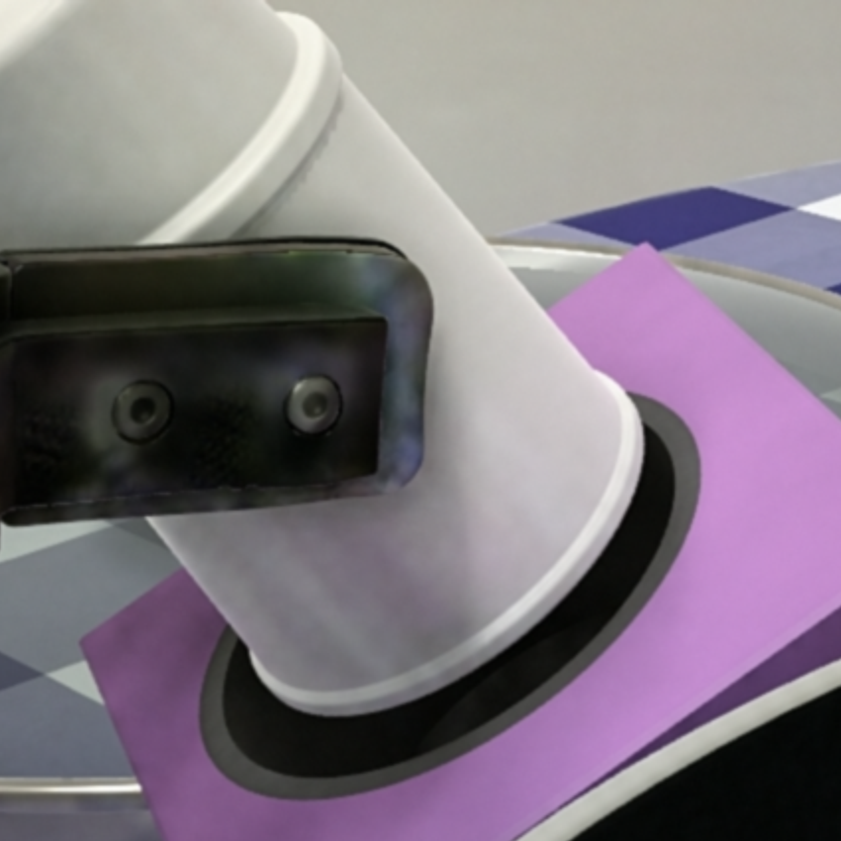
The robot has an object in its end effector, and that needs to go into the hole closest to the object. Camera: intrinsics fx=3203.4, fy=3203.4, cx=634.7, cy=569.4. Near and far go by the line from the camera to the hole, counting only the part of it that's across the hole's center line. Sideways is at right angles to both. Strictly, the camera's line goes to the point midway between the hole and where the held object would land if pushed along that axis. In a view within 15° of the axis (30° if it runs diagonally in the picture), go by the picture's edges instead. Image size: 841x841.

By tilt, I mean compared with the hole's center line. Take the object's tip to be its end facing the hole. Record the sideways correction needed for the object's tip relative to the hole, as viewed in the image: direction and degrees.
Left, 3.3°

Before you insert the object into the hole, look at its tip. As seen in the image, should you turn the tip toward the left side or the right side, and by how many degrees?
The left side, 3.3 degrees

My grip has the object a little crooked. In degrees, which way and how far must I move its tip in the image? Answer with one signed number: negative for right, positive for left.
3.3°

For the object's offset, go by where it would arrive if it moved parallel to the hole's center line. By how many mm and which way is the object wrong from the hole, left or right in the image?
2.7 mm right

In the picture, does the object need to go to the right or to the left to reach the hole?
It needs to go to the left.

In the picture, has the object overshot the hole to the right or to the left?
It has overshot to the right.

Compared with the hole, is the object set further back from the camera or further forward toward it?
Further back
